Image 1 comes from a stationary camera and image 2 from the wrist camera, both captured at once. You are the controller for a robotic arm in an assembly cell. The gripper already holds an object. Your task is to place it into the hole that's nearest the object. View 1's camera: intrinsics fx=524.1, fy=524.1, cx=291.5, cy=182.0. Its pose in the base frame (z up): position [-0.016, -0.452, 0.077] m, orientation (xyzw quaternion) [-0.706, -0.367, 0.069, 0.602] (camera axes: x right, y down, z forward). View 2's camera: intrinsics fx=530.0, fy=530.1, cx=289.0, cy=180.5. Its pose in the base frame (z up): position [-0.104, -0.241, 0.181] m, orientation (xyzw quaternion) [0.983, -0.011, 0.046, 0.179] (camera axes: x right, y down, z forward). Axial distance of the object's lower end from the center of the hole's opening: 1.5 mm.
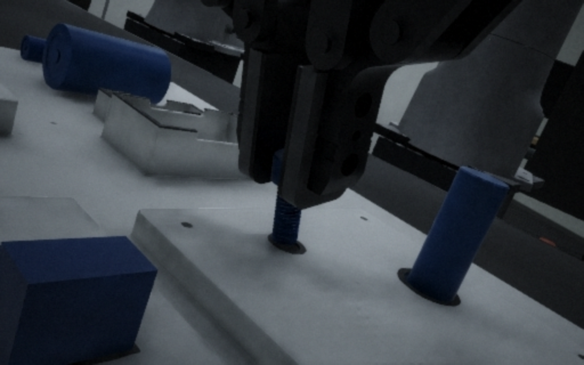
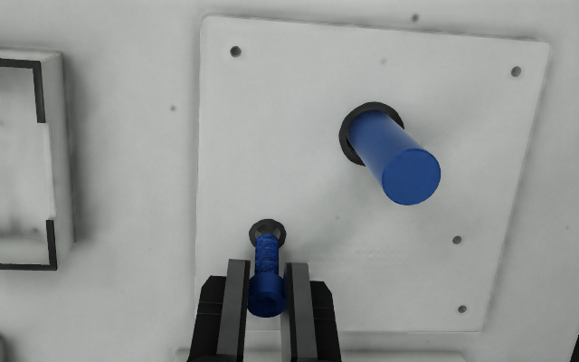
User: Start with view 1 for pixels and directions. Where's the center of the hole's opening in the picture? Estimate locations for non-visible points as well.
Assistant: (287, 243)
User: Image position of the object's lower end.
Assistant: (284, 239)
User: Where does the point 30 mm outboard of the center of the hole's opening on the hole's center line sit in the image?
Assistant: (321, 154)
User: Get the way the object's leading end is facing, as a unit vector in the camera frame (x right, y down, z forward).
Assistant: [-0.12, 0.89, 0.43]
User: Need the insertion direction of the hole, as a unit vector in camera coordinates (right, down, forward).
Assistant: [-0.34, 0.90, 0.27]
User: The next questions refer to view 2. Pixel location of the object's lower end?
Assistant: (267, 242)
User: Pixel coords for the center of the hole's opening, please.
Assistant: (267, 235)
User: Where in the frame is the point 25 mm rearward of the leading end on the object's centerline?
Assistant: (266, 297)
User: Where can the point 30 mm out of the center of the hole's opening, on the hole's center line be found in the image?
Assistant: (273, 281)
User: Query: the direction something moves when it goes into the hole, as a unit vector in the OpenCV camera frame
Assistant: [-0.09, -0.35, 0.93]
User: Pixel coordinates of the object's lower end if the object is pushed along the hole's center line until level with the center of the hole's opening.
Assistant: (267, 240)
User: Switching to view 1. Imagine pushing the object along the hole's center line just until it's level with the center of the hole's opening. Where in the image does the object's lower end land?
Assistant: (282, 243)
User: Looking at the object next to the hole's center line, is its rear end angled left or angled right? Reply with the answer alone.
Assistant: left
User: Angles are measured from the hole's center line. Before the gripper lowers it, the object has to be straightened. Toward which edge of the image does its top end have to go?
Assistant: Right
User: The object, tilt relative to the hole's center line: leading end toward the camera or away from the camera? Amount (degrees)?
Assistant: away, 11 degrees
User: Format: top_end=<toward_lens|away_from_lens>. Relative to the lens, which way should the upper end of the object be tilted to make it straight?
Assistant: top_end=away_from_lens
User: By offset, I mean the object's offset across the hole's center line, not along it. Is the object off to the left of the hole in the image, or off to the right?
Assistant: It's off to the left.
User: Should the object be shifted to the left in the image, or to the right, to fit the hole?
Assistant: It should be shifted to the right.
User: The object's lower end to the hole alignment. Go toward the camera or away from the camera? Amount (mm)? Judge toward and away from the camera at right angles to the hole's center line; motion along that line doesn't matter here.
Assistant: away, 1.4 mm
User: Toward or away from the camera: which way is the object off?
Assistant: Toward the camera
